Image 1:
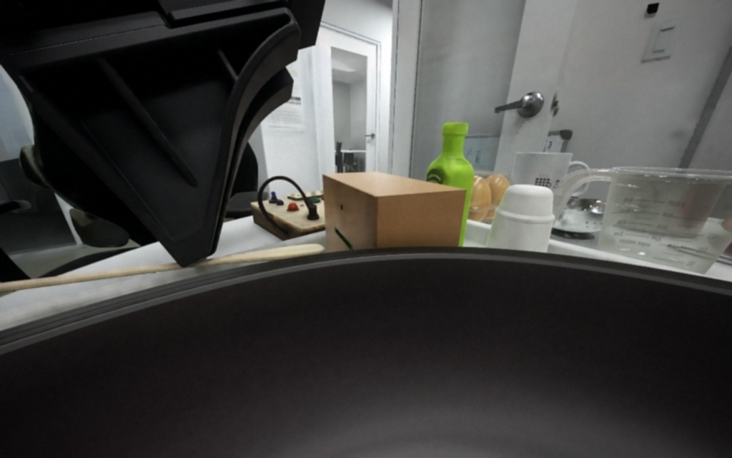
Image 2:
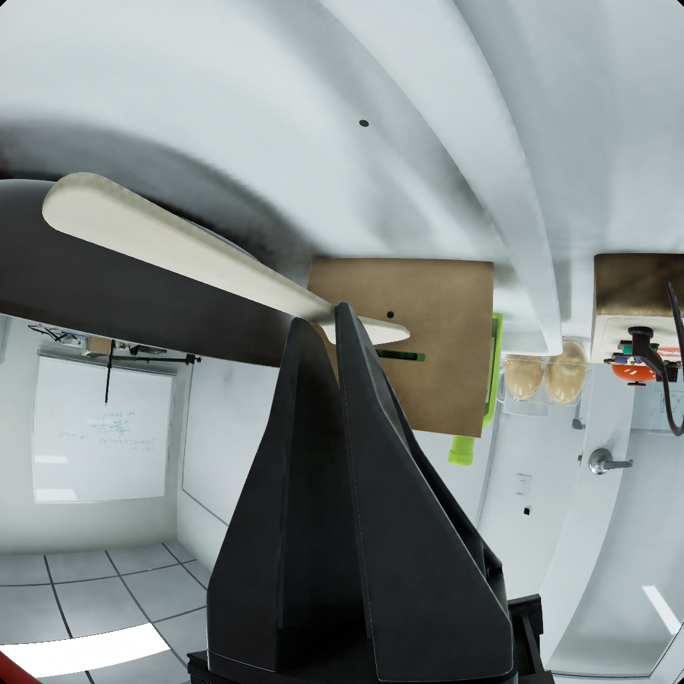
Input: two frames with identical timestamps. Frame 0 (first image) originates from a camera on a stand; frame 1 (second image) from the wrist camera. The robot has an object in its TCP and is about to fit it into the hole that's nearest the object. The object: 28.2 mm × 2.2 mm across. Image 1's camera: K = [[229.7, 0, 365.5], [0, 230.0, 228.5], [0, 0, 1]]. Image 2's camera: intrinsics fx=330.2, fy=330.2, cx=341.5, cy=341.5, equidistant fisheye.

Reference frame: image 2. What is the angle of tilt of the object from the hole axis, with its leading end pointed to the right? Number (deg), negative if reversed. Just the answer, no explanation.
-0.4
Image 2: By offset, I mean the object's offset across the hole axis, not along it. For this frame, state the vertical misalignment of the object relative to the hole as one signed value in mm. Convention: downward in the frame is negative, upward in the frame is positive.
+4.2 mm
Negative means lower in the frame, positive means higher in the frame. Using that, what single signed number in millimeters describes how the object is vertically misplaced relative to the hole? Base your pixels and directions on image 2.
+4.2 mm
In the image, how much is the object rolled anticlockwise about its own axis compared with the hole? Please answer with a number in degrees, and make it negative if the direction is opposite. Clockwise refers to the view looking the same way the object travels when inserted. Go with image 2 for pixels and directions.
13.4
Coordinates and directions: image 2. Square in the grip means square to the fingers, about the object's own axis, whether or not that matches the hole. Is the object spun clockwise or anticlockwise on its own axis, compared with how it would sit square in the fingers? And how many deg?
clockwise, 7.2°
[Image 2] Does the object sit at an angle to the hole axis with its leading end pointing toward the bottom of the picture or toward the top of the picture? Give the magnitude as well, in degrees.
up, 1.6°
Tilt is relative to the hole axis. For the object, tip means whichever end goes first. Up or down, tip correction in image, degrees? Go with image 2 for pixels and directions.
Down 1.6°
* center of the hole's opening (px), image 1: (342, 237)
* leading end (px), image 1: (322, 247)
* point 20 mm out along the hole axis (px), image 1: (308, 242)
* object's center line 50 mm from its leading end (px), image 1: (223, 260)
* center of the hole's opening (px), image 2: (386, 354)
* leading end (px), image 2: (380, 341)
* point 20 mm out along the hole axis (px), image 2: (375, 349)
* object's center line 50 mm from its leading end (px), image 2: (339, 322)
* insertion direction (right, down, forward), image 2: [0.35, 0.13, 0.93]
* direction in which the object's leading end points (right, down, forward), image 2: [0.34, 0.11, 0.93]
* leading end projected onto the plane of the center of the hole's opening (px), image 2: (386, 344)
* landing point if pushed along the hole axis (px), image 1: (342, 244)
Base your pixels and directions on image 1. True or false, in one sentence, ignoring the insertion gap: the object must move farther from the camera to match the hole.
False, it must not move farther from the camera.
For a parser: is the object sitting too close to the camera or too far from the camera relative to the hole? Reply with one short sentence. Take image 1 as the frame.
It is too far from the camera.
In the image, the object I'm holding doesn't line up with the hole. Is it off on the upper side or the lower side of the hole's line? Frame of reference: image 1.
lower
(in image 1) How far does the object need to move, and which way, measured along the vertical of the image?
4.0 mm toward the top
